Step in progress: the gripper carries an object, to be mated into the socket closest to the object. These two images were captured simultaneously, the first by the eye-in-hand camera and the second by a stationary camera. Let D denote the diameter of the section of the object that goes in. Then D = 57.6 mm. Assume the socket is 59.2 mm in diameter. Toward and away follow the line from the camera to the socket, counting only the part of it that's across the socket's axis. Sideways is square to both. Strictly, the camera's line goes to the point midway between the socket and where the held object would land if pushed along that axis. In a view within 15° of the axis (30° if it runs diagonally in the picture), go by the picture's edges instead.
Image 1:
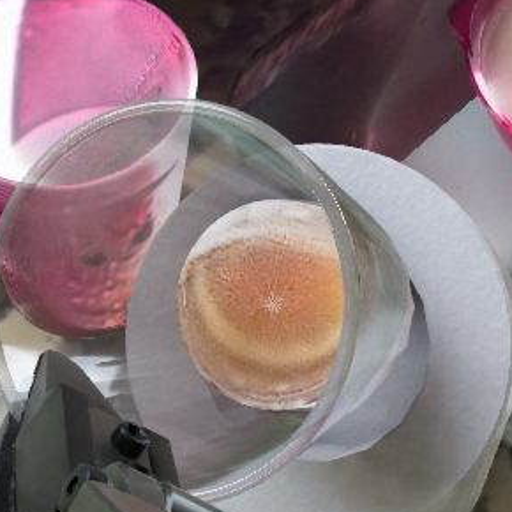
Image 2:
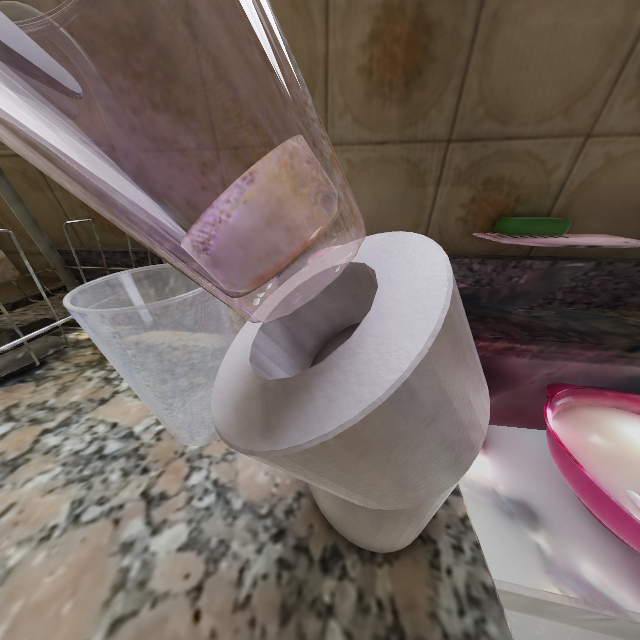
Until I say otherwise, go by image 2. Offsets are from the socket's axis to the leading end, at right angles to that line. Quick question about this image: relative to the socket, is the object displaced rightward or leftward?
It's displaced rightward.
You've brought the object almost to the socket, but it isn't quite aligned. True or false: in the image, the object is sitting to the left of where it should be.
False
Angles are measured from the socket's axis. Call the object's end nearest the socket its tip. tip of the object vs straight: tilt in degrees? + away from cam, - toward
-2.2°
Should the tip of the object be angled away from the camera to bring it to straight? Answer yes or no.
yes
